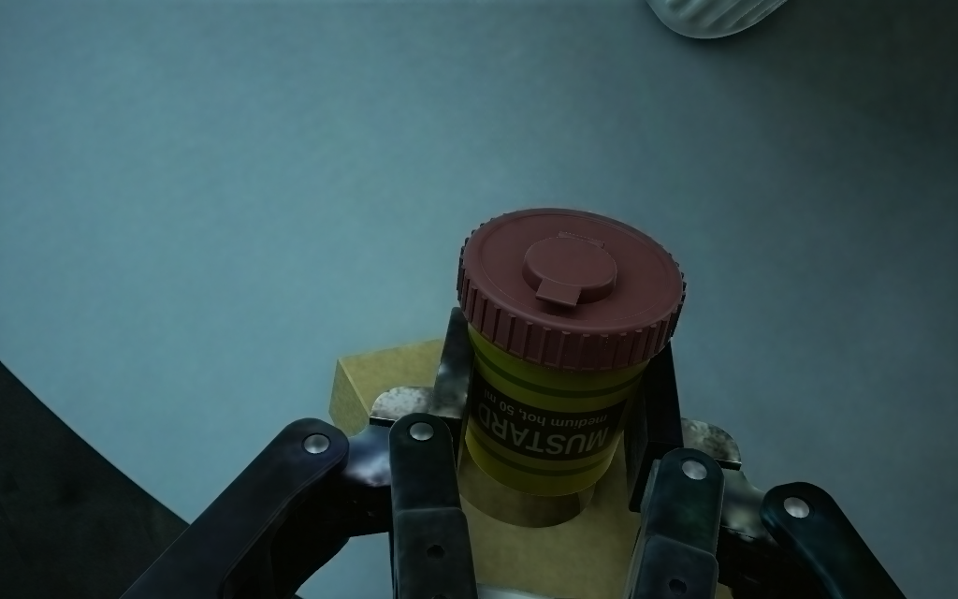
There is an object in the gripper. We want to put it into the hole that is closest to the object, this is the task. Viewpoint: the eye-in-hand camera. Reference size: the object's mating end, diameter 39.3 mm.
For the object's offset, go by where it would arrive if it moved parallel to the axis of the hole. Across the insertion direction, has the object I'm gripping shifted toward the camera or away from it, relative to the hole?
It has shifted away from the camera.
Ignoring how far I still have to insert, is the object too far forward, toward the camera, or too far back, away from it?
It's too far back.
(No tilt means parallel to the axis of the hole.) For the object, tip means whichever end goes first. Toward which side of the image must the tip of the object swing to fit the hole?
Left
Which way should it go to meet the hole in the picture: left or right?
Left
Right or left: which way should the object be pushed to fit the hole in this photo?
It should be pushed to the left.
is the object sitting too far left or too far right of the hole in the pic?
too far right
